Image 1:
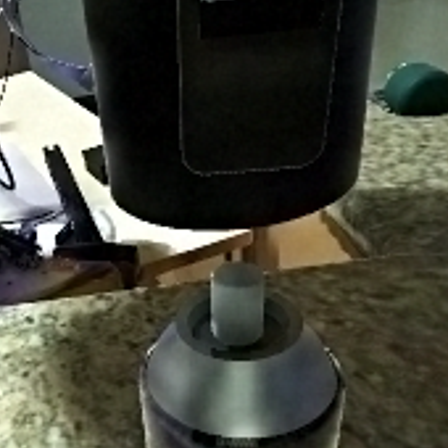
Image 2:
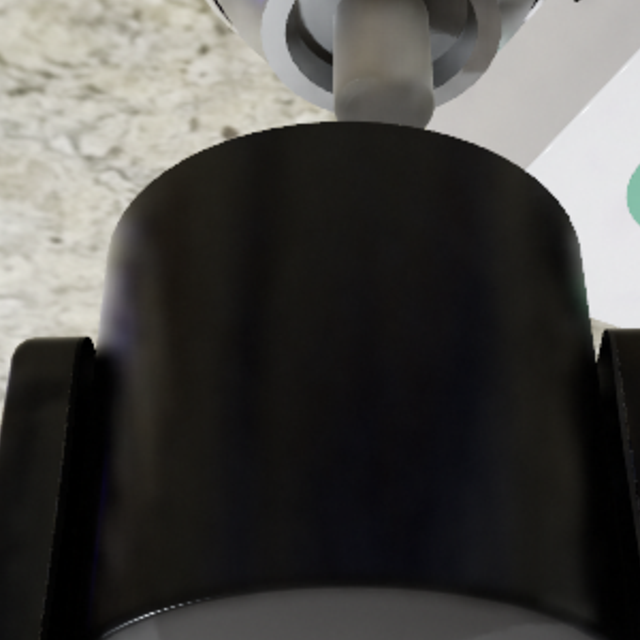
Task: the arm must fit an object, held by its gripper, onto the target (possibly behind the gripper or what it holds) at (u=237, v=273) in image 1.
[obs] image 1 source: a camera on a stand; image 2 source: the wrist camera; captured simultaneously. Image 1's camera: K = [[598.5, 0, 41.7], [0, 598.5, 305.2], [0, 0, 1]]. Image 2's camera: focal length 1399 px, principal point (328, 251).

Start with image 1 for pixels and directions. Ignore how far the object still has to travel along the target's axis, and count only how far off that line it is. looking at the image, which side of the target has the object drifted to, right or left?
left
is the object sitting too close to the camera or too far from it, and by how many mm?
too far from the camera, 5 mm
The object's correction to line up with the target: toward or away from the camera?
Toward
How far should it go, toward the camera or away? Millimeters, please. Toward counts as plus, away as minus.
+5 mm
